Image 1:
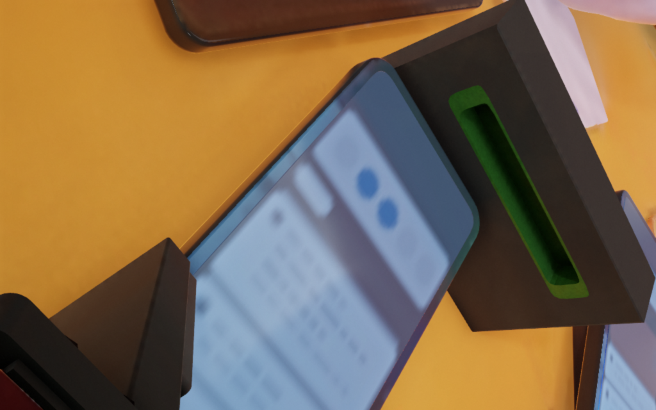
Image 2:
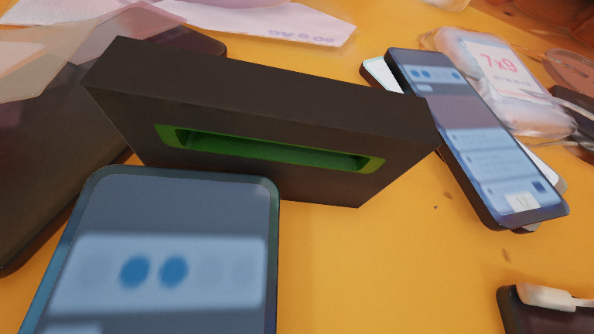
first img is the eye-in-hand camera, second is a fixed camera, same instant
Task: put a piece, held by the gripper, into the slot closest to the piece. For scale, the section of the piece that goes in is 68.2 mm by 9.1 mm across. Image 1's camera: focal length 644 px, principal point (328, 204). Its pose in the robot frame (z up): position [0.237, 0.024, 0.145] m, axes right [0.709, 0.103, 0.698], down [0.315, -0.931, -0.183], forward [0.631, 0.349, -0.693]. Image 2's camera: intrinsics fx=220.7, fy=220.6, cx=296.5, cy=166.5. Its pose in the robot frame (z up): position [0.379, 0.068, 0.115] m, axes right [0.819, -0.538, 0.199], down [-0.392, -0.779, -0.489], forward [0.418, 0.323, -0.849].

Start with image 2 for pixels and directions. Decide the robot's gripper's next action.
Tilt the piece's back end 4 deg left and 3 deg towards the camera, pivoting on its leading end. Move the piece 28 mm right and 21 mm towards the camera. Then push it straight in.
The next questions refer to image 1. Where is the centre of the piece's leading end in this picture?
(427, 141)
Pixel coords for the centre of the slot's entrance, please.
(521, 200)
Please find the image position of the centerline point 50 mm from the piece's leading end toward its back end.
(351, 246)
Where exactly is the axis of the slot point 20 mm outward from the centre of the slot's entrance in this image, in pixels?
(500, 239)
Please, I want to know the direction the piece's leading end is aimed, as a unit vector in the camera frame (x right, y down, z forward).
[0.50, -0.63, 0.59]
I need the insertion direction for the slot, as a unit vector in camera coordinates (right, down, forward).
[0.50, -0.57, 0.65]
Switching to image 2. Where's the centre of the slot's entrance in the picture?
(277, 152)
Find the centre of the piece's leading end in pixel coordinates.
(196, 173)
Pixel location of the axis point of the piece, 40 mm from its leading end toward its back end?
(172, 284)
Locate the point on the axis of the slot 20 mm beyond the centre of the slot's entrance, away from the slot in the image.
(272, 203)
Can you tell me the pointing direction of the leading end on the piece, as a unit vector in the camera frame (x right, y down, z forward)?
[-0.01, -0.90, 0.44]
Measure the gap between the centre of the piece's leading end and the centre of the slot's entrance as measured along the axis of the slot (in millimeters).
4 mm
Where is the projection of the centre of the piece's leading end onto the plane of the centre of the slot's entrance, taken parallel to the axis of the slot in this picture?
(199, 163)
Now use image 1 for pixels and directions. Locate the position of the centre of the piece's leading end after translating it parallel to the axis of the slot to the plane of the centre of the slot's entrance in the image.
(433, 134)
